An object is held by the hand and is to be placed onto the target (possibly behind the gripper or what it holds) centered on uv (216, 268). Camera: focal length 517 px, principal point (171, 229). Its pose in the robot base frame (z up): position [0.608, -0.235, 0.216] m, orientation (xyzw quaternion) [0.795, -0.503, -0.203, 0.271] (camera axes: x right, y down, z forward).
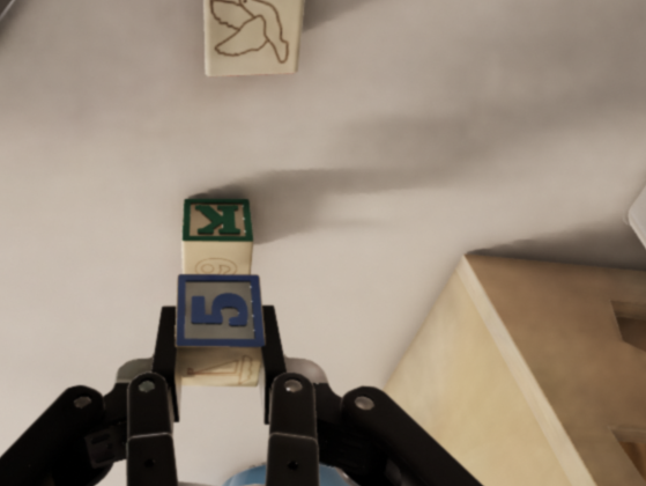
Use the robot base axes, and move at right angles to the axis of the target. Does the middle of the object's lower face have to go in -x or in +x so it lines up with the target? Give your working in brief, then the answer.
Move right ≈ 0.1 mm, along [0.48, -0.88, 0.00]
Move away from the camera ≈ 7.1 mm, along [-0.88, -0.48, 0.00]
x: 0.1 × 0.48 + 7.1 × -0.88 = -6.2 mm
Answer: -x

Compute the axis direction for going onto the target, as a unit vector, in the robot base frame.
[0.00, 0.00, -1.00]

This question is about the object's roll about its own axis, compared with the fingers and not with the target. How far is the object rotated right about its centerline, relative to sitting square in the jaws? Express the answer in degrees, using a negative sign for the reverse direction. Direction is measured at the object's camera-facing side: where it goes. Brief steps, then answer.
Across its leading end, its midline runs from (178, 296) to (256, 297)
Square in the fingers, that would run from (178, 297) to (256, 296)
So it's rolled about 2° right
Answer: +2

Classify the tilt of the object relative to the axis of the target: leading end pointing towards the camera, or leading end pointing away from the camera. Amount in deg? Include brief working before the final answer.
Leading end at (217, 296)
20 mm back along its center line: (218, 344)
If it were straight, that would be at (218, 338)
The difference has a component of 6.4 px away from the camera
At about 1.78 px/mm, that's 6.4 / 1.78 = 3.6 mm
Its rear end leans asin(3.6 / 20) = 10° that way, so its leading end points towards the camera
Answer: 10° towards

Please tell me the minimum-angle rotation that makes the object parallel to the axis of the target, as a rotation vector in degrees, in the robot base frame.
[-5, 9, 0]

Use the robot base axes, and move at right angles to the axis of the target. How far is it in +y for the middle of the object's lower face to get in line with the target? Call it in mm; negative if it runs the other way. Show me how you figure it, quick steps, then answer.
Move right ≈ 0.1 mm, along [0.48, -0.88, 0.00]
Move away from the camera ≈ 7.1 mm, along [-0.88, -0.48, 0.00]
y: 0.1 × -0.88 + 7.1 × -0.48 = -3.5 mm
Answer: -3.5

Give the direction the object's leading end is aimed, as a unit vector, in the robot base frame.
[0.16, 0.09, -0.98]

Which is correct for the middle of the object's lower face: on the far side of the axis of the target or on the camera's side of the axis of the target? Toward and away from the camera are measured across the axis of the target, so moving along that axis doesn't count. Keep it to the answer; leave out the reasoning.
Camera's side

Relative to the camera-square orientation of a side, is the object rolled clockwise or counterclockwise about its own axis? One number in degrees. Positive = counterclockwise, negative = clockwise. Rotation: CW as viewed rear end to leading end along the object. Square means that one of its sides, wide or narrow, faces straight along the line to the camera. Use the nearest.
-2
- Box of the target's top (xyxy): [181, 240, 254, 293]
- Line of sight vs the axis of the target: 44°
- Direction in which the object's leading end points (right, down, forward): [0.04, -0.76, 0.65]
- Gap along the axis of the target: 23.4 mm
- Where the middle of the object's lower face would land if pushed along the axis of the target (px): (216, 255)
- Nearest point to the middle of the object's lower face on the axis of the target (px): (217, 309)
